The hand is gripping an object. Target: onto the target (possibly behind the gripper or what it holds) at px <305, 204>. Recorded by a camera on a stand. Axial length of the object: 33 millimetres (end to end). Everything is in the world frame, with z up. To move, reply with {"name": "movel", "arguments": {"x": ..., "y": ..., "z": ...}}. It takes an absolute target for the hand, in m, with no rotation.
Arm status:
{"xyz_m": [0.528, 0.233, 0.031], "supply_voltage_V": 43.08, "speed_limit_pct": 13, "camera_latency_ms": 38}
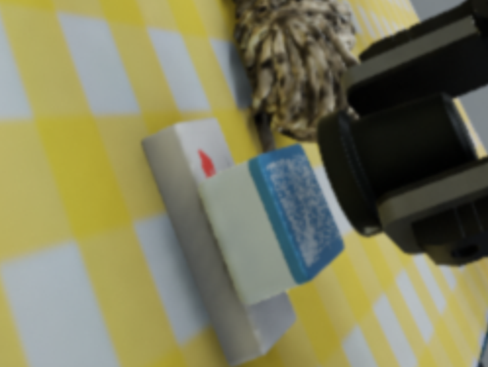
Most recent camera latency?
38 ms
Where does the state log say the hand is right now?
[0.528, 0.233, 0.031]
